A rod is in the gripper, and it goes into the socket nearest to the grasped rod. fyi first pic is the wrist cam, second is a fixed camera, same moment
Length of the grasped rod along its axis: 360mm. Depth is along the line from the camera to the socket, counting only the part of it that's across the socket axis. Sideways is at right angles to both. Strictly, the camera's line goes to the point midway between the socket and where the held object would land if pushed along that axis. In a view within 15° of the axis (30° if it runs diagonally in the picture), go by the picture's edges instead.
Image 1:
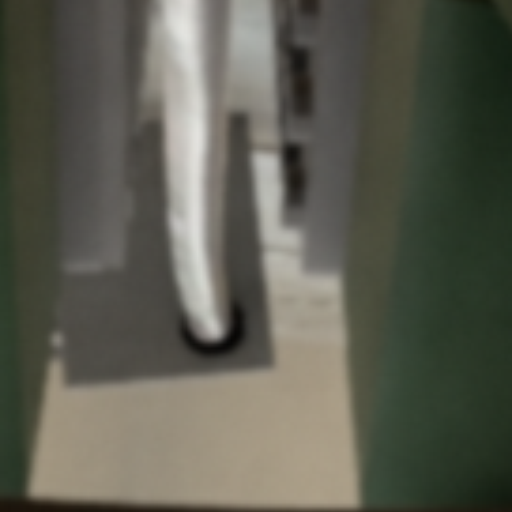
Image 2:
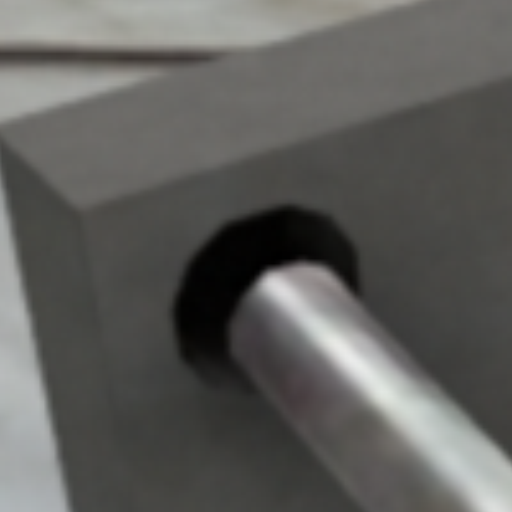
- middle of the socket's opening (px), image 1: (213, 324)
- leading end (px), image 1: (210, 320)
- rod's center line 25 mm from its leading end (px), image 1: (211, 289)
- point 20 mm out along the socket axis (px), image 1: (212, 317)
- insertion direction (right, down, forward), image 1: [0.03, 0.33, 0.94]
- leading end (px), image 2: (285, 318)
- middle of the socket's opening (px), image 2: (268, 301)
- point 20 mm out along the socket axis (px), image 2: (401, 417)
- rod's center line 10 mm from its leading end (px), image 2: (345, 398)
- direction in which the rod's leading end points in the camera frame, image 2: [-0.42, -0.66, 0.63]
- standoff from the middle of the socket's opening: 2 mm
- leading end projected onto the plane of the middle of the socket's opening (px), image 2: (276, 310)
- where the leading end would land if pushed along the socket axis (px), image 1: (210, 321)
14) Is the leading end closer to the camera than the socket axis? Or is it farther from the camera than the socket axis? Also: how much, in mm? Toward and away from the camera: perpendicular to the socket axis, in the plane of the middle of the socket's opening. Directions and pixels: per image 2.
1 mm farther
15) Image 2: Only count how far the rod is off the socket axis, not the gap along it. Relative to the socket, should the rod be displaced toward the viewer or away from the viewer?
Toward the viewer
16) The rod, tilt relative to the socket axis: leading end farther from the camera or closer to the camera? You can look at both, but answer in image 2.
closer
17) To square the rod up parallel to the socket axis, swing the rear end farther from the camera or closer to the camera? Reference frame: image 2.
closer
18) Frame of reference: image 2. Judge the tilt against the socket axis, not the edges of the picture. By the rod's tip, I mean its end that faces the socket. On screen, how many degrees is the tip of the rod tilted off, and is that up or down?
8°, up
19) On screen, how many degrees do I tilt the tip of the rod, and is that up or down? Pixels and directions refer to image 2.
8°, down
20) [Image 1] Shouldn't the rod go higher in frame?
No
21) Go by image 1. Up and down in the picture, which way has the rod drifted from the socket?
Up
